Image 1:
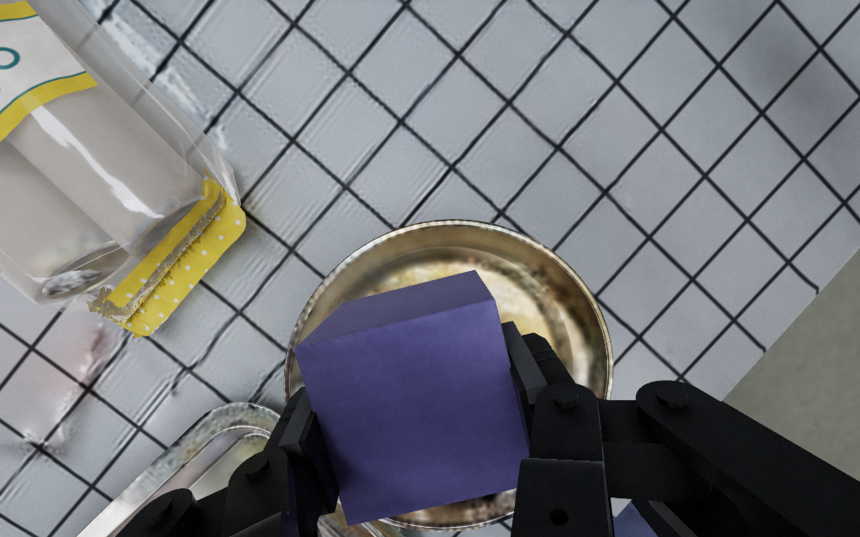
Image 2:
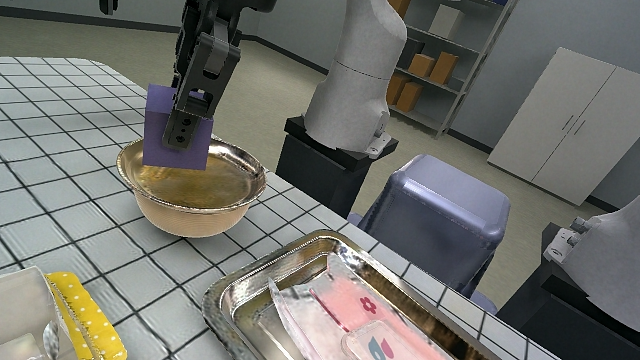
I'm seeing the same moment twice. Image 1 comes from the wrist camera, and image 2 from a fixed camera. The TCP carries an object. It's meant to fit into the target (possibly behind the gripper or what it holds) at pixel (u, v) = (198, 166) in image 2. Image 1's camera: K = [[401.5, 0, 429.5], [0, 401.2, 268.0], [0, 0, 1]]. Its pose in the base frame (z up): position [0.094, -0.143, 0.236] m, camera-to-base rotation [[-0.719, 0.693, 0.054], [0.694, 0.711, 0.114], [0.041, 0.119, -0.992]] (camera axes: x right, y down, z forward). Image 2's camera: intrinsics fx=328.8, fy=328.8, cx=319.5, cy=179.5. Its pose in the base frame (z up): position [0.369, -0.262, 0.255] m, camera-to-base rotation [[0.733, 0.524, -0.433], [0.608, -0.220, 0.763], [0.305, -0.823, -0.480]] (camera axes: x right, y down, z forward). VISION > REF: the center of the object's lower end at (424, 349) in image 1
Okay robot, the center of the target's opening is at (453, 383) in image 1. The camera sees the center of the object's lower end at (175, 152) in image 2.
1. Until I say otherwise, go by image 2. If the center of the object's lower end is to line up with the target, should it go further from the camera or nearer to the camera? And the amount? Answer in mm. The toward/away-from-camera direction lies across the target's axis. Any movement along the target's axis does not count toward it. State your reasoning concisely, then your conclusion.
Image 2: leading end at (175, 152), target at (198, 166)
Image 1: leading end at (424, 349), target at (453, 383)
Let g be the gap along the axis, d the offset away from image 2's camera, and s the offset to the right in image 2
s ≈ -22.6 mm
In image 2 it looks 9.7 mm out along the axis: 0.85 g + 0.52 d + 0.02 s = 9.7
In image 1 it looks -7.4 mm across the axis (right is positive): 1.0 d - 0.08 s = -7.4
Solving: g = 17.6 mm, d = -9.2 mm
So: 9.2 mm further

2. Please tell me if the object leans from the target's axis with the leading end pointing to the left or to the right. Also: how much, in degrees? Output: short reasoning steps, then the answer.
Leading end at (175, 152)
10 mm back along its center line: (176, 142)
If it were straight, that would be at (176, 142)
The difference has a component of 0.1 px to the right
At about 1.2 px/mm, that's 0.1 / 1.2 = 0.1 mm
Its rear end leans asin(0.1 / 10) = 1° that way, so its leading end points to the left
So: 1° left

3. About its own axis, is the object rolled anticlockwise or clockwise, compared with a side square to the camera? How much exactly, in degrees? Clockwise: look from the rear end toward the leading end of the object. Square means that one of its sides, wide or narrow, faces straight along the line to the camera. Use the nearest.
3° anticlockwise

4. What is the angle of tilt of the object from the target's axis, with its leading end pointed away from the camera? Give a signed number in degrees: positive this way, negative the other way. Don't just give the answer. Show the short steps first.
Leading end at (175, 152)
10 mm back along its center line: (176, 142)
If it were straight, that would be at (176, 142)
The difference has a component of 0.3 px nearer to the camera
At about 0.52 px/mm, that's 0.3 / 0.52 = 0.6 mm
Its rear end leans asin(0.6 / 10) = 3° that way, so its leading end points further from the camera
So: 3

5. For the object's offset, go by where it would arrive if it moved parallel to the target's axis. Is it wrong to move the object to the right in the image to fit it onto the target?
No

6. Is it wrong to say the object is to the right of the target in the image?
Yes
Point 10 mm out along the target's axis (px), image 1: (455, 393)
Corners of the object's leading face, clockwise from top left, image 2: (145, 134), (201, 140), (205, 170), (142, 165)
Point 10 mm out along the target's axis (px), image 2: (200, 157)
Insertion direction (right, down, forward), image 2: [-0.30, 0.82, 0.48]
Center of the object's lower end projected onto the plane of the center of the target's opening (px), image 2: (173, 167)
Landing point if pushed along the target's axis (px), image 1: (423, 336)

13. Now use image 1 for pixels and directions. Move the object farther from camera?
Yes

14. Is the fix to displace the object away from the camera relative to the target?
Yes
